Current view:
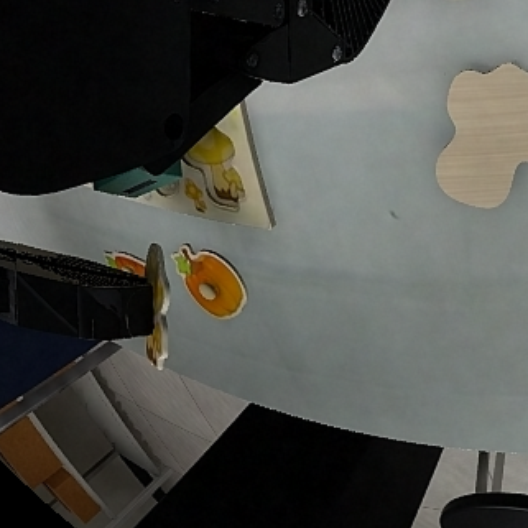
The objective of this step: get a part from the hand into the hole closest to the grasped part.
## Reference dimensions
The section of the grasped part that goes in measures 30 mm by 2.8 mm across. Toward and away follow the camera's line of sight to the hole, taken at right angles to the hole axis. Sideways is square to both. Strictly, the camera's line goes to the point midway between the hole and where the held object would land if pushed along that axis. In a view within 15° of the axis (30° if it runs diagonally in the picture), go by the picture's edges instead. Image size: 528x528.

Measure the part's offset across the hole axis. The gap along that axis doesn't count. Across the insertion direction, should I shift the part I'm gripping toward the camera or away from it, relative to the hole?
I should shift it toward the camera.
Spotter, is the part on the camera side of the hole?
No
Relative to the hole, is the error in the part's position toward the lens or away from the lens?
Away from the lens
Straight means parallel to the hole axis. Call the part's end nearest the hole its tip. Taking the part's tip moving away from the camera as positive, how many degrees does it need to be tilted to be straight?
-12.5°
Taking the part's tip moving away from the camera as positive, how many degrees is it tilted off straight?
12.5°
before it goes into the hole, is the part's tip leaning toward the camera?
no
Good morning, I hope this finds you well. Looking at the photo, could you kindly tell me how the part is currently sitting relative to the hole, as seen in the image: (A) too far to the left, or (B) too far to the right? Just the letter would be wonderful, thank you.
B
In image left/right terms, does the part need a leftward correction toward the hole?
Yes
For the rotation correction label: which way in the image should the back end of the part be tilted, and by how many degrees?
Right, 8.0°
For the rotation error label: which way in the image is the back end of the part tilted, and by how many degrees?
Left, 8.0°
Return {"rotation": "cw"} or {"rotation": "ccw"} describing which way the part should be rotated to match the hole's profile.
{"rotation": "cw"}
